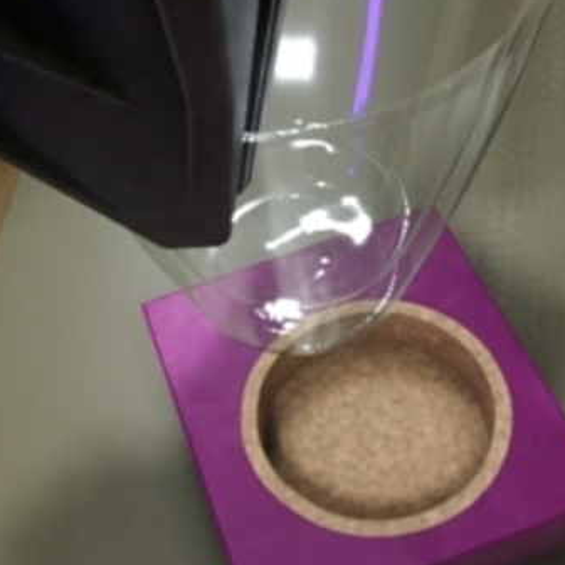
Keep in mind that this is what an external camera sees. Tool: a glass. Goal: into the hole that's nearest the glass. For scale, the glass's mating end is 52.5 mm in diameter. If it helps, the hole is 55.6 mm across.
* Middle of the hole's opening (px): (374,408)
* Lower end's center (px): (300,263)
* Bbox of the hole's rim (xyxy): [256, 311, 495, 520]
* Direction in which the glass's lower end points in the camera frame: [0.08, 0.43, 0.90]
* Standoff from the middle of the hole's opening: 32.9 mm
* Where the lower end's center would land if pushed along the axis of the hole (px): (310,348)
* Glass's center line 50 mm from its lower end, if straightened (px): (277,61)
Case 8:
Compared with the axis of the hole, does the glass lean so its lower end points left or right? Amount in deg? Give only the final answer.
0°
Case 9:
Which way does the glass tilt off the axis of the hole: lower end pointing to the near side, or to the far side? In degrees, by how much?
Far side, 4°
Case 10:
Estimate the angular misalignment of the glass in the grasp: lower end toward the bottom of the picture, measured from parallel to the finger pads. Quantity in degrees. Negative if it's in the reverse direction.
7
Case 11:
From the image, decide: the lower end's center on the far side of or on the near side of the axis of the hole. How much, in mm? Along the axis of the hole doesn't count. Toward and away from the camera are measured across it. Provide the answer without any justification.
Far side, 17.9 mm
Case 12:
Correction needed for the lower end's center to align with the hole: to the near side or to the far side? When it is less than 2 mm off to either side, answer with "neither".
Near side
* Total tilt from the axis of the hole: 4°
